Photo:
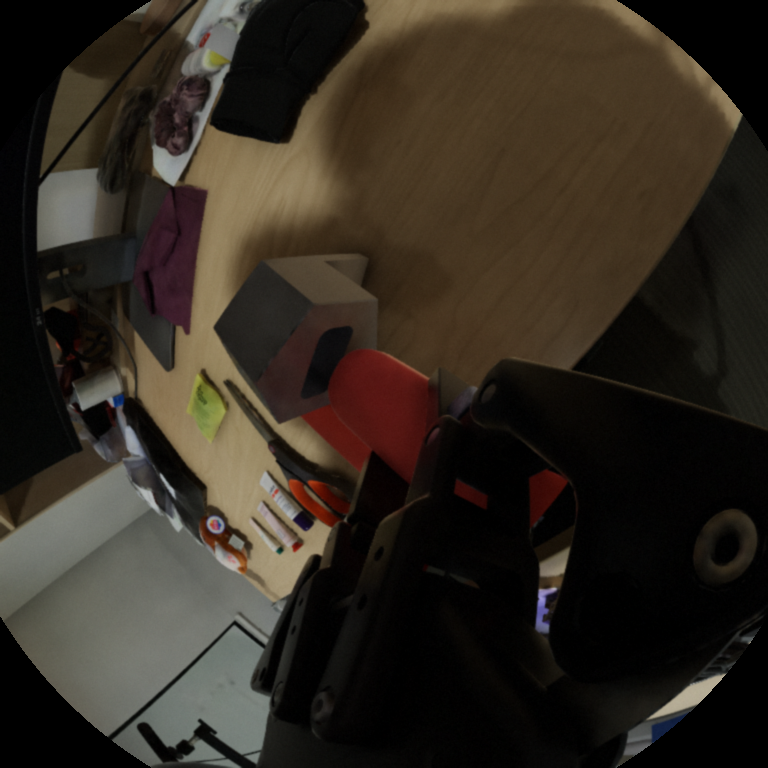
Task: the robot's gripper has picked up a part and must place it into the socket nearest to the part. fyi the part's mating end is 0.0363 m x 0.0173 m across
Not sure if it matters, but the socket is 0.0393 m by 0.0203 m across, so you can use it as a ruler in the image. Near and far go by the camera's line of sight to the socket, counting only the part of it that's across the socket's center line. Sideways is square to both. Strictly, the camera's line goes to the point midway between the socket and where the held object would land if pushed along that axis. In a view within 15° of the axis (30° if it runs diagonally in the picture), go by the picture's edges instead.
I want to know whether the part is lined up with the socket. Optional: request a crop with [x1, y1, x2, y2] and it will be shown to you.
[230, 230, 550, 550]
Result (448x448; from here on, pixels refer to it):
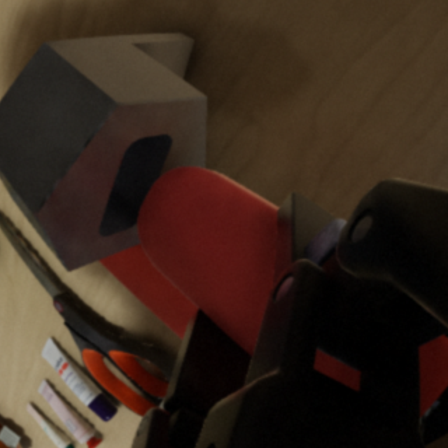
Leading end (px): (157, 196)
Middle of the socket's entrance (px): (134, 187)
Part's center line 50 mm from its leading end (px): (275, 286)
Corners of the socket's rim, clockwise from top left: (128, 140), (177, 132), (139, 224), (95, 240)
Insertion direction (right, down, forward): [-0.70, -0.62, 0.35]
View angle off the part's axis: 59°
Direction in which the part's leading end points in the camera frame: [-0.74, -0.54, 0.39]
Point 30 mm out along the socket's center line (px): (198, 249)
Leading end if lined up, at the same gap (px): (139, 193)
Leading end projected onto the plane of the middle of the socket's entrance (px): (151, 191)

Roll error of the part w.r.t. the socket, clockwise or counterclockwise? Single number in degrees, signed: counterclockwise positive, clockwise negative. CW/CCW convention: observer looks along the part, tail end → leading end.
-20

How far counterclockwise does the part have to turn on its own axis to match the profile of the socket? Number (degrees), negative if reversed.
20

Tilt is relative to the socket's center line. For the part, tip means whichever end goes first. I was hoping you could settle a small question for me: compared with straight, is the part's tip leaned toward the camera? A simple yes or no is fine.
No

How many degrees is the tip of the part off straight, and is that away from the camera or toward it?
3°, away from the camera

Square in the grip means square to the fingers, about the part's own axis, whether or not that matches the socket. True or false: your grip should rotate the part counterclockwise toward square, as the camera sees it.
True

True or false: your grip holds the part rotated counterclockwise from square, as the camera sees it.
False

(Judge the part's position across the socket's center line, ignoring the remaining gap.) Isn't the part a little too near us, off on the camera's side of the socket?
No

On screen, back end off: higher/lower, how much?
Higher, 5°

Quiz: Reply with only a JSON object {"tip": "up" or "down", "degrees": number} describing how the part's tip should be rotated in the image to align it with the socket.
{"tip": "up", "degrees": 5}
